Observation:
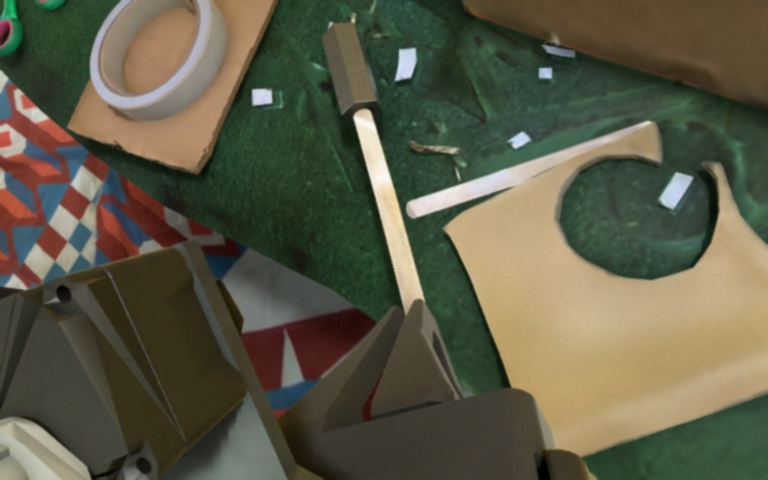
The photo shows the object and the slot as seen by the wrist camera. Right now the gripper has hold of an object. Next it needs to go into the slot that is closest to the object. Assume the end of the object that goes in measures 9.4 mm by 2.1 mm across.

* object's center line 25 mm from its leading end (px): (373, 154)

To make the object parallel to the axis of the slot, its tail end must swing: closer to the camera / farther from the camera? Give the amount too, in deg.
1° farther
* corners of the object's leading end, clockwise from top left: (353, 112), (368, 107), (369, 109), (354, 114)
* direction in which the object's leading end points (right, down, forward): [-0.24, -0.91, 0.33]

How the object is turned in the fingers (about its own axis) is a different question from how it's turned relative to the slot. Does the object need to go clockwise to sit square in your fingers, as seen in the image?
No

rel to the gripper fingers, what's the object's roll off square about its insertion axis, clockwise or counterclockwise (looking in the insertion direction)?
clockwise

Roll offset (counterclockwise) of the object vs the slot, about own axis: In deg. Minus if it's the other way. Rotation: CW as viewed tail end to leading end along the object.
-8
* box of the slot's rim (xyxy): [350, 106, 374, 119]
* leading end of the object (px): (361, 110)
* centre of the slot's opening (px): (362, 113)

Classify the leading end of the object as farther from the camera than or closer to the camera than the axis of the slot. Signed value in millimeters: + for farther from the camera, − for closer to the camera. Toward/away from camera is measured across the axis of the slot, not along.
-5.7
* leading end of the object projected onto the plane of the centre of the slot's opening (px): (360, 107)
